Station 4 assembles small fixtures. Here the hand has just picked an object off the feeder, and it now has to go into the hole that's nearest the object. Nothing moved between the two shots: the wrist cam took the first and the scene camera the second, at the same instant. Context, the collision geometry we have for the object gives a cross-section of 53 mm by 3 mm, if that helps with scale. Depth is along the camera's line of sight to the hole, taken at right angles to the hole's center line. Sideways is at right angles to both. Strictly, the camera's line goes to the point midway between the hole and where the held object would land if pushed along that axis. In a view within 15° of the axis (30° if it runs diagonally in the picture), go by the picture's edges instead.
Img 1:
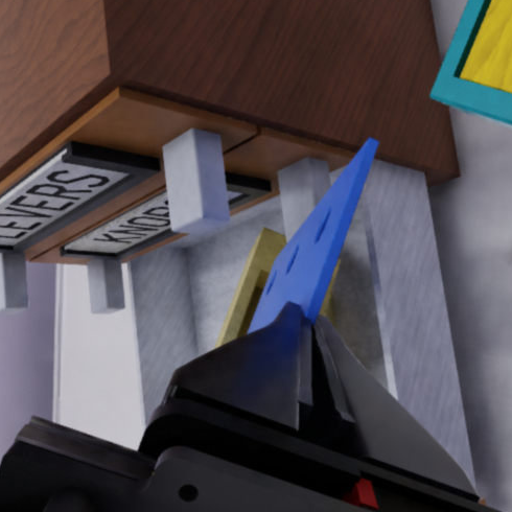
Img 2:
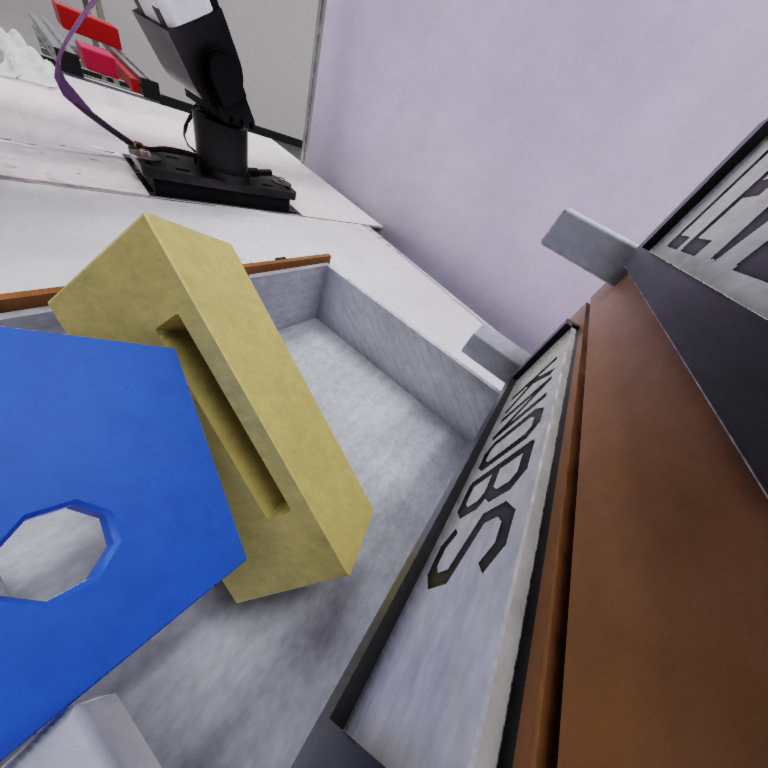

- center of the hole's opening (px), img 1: (251, 324)
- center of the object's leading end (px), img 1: (258, 311)
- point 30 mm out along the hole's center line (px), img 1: (267, 301)
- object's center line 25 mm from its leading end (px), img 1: (267, 302)
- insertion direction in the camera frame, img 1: [-0.29, 0.36, 0.89]
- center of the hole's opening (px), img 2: (225, 422)
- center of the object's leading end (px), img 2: (205, 450)
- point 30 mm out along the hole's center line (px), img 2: (80, 489)
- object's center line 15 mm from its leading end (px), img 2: (131, 469)
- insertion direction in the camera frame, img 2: [0.20, -0.22, 0.95]
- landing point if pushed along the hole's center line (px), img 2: (231, 436)
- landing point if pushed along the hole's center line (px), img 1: (254, 317)
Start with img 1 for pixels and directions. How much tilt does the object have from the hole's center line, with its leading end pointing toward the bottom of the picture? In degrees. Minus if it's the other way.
-12
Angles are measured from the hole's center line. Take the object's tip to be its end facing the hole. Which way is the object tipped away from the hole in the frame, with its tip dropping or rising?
rising
